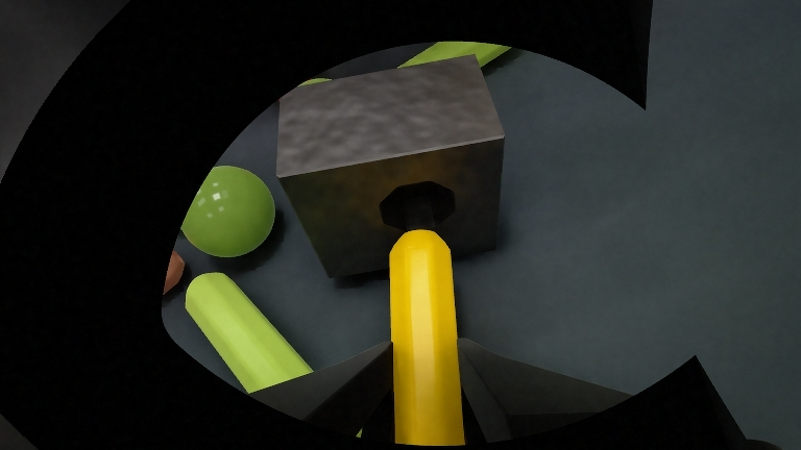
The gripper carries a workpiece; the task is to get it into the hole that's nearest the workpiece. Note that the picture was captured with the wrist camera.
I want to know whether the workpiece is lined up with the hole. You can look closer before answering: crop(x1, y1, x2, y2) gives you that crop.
crop(210, 30, 630, 450)
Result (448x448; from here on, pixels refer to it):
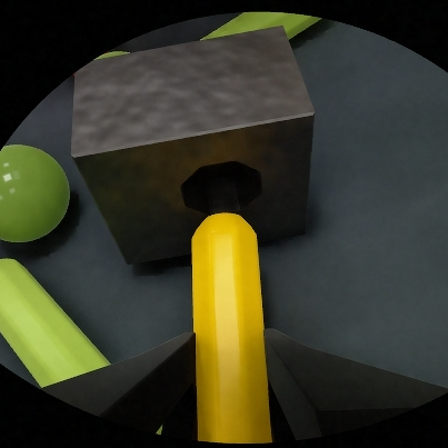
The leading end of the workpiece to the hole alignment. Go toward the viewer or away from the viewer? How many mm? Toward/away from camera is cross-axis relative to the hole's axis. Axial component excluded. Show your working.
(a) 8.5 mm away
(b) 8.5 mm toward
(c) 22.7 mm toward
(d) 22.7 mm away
Leading end at (223, 220), hole at (221, 189)
Gap along the axis ≈ 4.2 mm
Pushed straight in, it lands at (221, 208)
Its miss has a component of 18.2 px away from the viewer
Scale that way ≈ 2.14 px/mm
Offset = 18.2 / 2.14 = 8.5 mm
Final answer: b
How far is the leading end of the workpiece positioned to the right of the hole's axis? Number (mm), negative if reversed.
-1.0
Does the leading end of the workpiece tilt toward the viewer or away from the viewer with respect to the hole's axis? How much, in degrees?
11 degrees toward
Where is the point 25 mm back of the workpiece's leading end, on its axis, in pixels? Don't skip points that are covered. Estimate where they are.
(228, 307)
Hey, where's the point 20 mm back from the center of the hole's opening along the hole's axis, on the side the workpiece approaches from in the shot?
(233, 251)
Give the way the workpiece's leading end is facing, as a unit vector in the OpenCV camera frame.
[-0.03, -0.91, 0.42]
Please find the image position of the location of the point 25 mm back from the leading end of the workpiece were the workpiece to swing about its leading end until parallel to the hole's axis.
(237, 300)
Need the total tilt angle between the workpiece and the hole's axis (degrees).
13
